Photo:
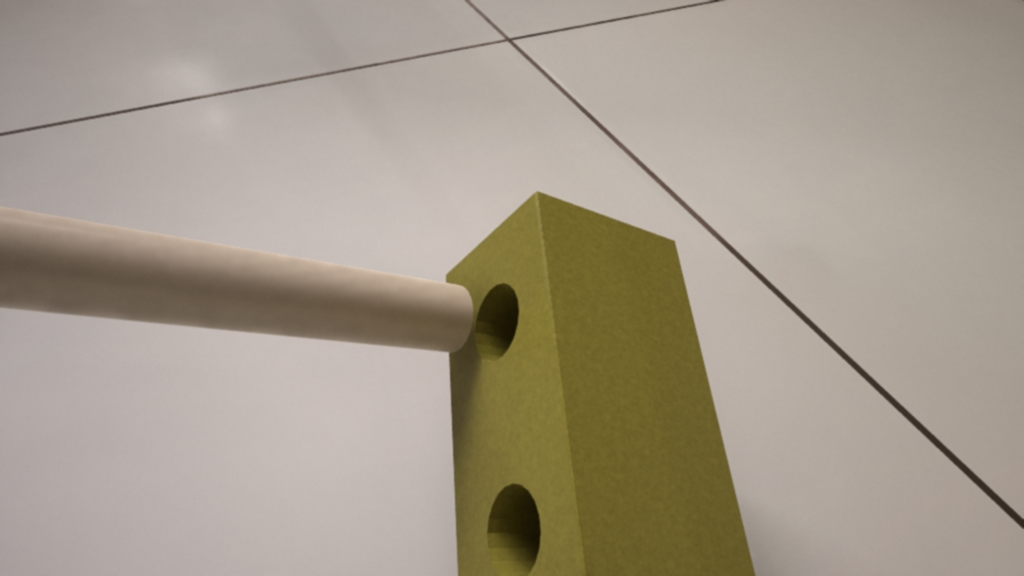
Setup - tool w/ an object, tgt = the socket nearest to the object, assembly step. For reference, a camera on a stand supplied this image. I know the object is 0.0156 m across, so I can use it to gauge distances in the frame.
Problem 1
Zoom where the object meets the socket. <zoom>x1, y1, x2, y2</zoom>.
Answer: <zoom>180, 170, 520, 510</zoom>
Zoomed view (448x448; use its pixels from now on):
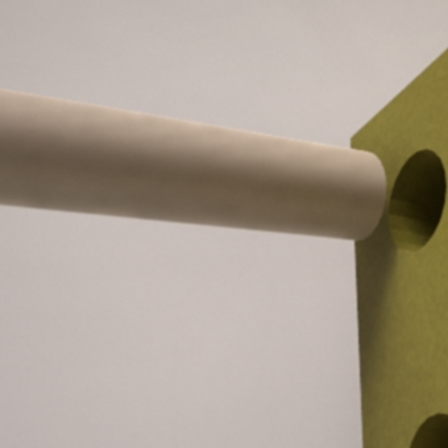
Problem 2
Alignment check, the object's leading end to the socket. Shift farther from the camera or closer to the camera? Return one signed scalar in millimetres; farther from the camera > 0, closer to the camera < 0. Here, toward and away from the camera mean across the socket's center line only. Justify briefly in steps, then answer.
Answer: Leading end at [361, 195], socket at [416, 200]
Gap along the axis ≈ 4.5 mm
Pushed straight in, it lands at [382, 200]
Its miss has a component of 32.4 px farther from the camera
Scale that way ≈ 2.89 px/mm
Offset = 32.4 / 2.89 = 11.2 mm
=> -11.2
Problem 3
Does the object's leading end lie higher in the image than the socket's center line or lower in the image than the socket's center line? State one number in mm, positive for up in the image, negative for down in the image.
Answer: -1.2
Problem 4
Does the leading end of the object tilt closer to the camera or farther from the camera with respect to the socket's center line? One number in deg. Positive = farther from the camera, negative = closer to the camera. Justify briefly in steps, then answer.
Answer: Leading end at [361, 195]
50 mm back along its center line: [63, 155]
If it were straight, that would be at [62, 131]
The difference has a component of 4.4 px closer to the camera
At about 1.18 px/mm, that's 4.4 / 1.18 = 3.7 mm
Its back end leans asin(3.7 / 50) = 4° that way, so its leading end points farther from the camera
=> 4
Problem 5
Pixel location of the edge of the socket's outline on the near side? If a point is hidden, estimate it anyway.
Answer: [444, 206]
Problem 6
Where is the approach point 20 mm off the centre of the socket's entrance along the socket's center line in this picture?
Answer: [308, 176]
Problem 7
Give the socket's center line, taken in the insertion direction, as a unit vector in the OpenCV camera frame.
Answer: [0.82, 0.21, 0.53]
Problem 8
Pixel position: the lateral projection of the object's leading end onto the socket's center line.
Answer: [393, 195]
